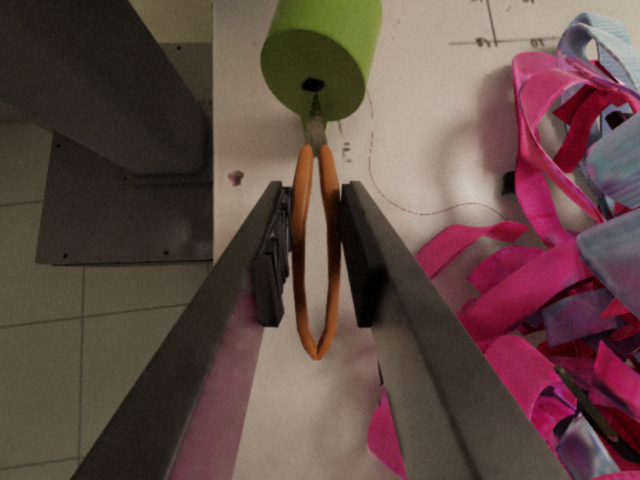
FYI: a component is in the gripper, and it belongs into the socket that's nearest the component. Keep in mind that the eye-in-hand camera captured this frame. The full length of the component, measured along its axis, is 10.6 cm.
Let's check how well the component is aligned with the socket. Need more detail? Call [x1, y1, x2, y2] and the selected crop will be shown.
[250, 50, 360, 160]
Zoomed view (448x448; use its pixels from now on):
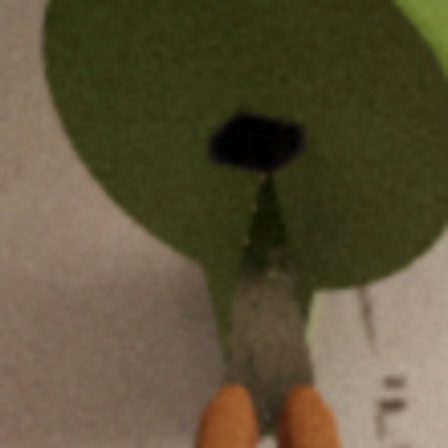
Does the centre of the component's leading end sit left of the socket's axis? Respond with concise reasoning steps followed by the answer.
Leading end at (266, 162), socket at (255, 144)
Gap along the axis ≈ 1.7 mm
Pushed straight in, it lands at (270, 148)
Its miss has a component of 15.3 px right
Scale that way ≈ 9.94 px/mm
Offset = 15.3 / 9.94 = 1.5 mm
=> no
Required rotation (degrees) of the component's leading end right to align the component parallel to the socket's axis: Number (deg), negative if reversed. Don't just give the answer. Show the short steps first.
Leading end at (266, 162)
30 mm back along its center line: (268, 435)
If it were straight, that would be at (191, 425)
The difference has a component of 76.1 px right
At about 10.25 px/mm, that's 76.1 / 10.25 = 7.4 mm
Its rear end leans asin(7.4 / 30) = 14° that way, so its leading end points left
=> +14
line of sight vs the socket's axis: 49°
